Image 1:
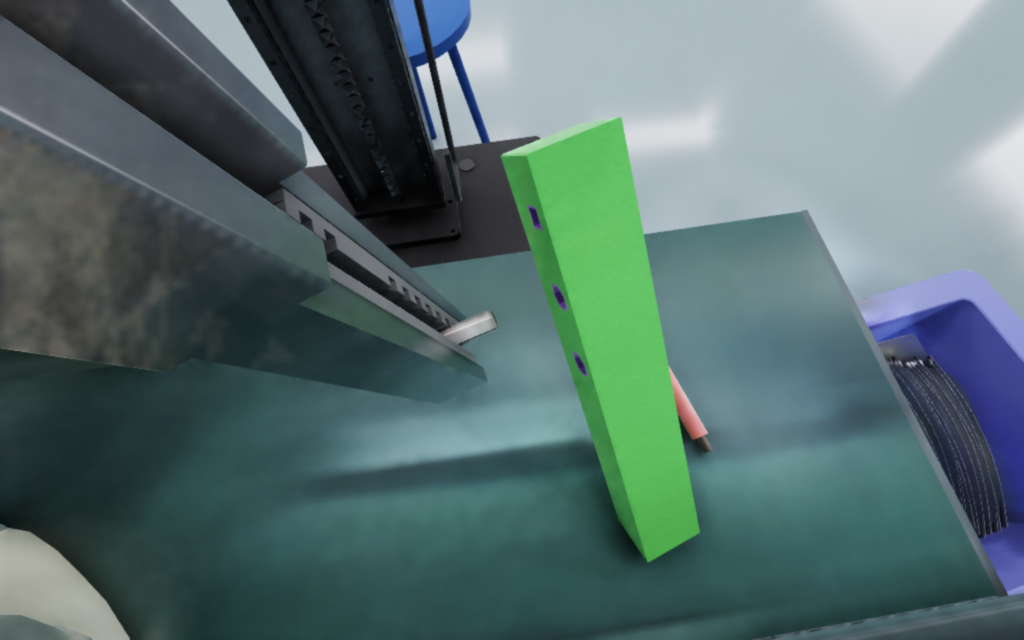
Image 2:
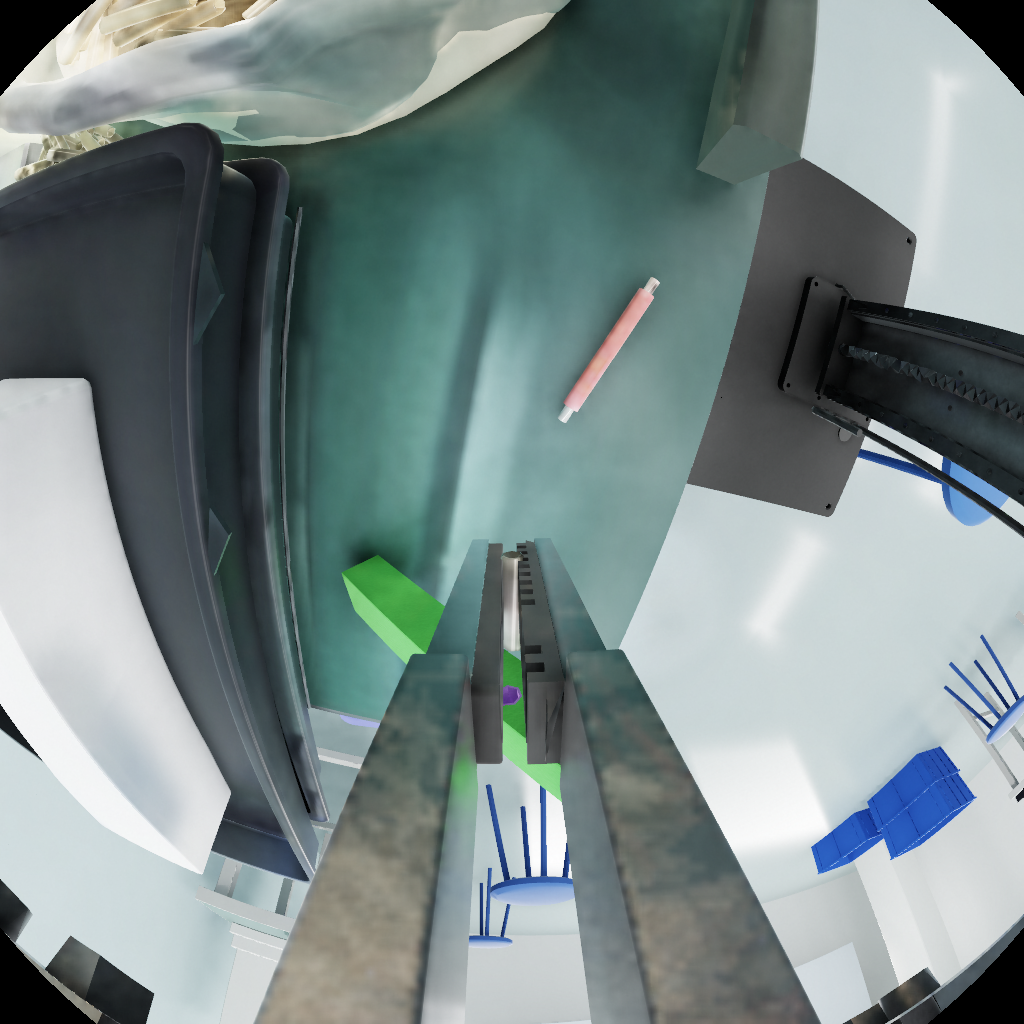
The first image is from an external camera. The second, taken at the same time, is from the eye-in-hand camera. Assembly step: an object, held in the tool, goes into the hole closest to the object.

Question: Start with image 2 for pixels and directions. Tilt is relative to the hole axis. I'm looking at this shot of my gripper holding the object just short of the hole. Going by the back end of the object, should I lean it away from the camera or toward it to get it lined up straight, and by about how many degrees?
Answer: Toward the camera, 9.1°
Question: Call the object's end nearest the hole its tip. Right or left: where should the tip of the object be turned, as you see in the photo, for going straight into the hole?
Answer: right
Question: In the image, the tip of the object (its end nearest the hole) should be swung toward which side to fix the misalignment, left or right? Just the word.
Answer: right
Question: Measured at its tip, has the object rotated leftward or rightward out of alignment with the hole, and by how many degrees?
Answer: Leftward, 6.5°
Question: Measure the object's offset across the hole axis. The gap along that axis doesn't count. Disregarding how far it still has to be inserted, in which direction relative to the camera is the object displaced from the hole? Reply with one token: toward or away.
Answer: away
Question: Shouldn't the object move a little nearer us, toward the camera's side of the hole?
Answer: Yes
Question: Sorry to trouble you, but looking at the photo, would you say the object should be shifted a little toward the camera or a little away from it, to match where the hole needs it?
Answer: toward
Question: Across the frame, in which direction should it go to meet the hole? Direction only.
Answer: left
